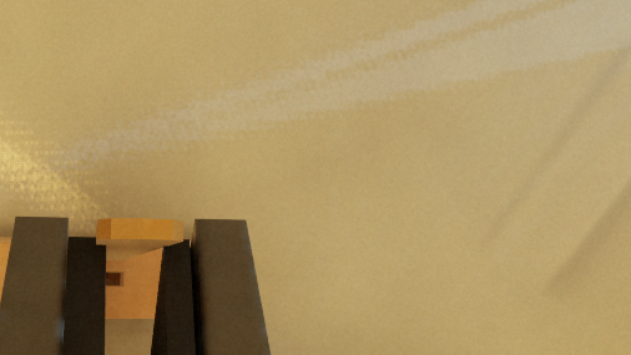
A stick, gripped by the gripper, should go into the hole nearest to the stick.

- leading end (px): (105,257)
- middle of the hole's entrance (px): (103,279)
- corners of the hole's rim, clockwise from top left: (86,272), (120,273), (120,285), (86,285)
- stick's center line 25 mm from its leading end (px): (108,255)
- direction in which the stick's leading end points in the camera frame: [-0.09, 0.11, 0.99]
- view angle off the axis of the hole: 9 degrees
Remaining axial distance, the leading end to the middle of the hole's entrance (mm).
Can't tell exactly from nearly end-on: roughly 0 to 10 mm. A side view would help.
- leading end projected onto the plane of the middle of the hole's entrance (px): (104,256)
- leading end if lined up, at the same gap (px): (104,280)
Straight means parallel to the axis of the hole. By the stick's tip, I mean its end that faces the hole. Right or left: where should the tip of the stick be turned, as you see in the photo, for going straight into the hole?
left
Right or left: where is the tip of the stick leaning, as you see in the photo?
right
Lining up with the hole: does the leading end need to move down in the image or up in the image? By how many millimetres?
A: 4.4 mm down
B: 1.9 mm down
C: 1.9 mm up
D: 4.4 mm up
A
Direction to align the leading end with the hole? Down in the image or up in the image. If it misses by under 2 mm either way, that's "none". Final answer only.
down
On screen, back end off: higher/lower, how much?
Higher, 4°
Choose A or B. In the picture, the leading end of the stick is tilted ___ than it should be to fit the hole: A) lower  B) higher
A
